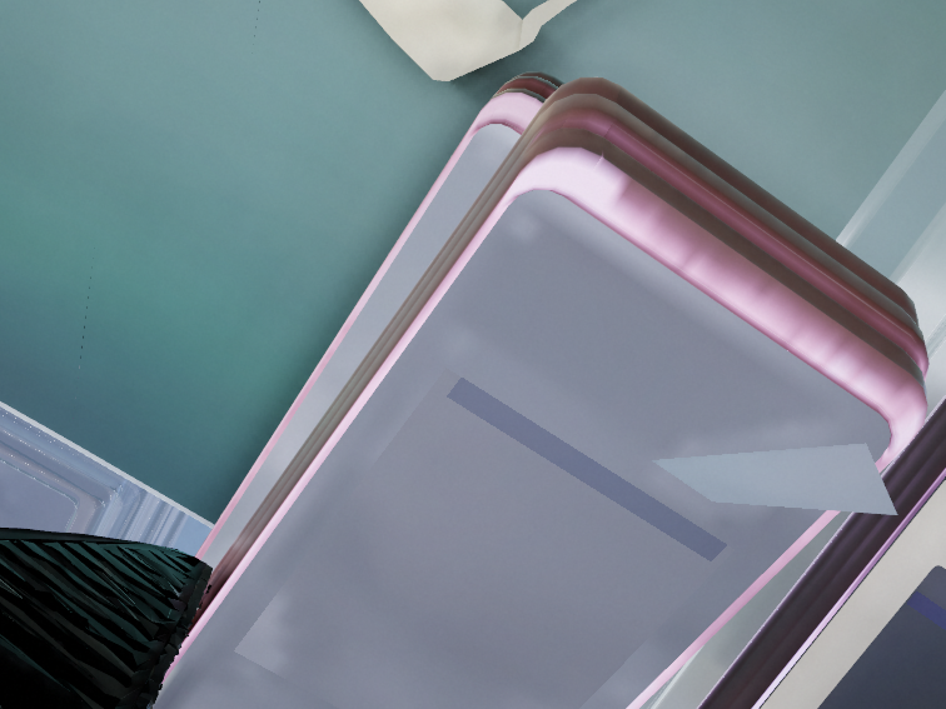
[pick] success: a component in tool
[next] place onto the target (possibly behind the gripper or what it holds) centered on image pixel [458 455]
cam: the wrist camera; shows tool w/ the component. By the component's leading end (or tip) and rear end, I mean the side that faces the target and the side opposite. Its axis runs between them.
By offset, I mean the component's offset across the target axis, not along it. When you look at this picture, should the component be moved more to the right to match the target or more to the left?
left
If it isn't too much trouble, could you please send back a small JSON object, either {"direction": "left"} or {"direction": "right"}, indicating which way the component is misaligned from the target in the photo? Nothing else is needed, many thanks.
{"direction": "right"}
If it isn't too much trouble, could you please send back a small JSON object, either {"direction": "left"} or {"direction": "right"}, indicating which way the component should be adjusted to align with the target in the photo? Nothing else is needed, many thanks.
{"direction": "left"}
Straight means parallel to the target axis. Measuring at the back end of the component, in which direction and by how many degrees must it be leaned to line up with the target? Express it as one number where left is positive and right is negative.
+5.4°
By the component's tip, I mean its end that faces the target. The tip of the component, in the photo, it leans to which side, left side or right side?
left
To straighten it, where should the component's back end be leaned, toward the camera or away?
It should be leaned toward the camera.
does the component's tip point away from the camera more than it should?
no
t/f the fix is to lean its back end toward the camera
true
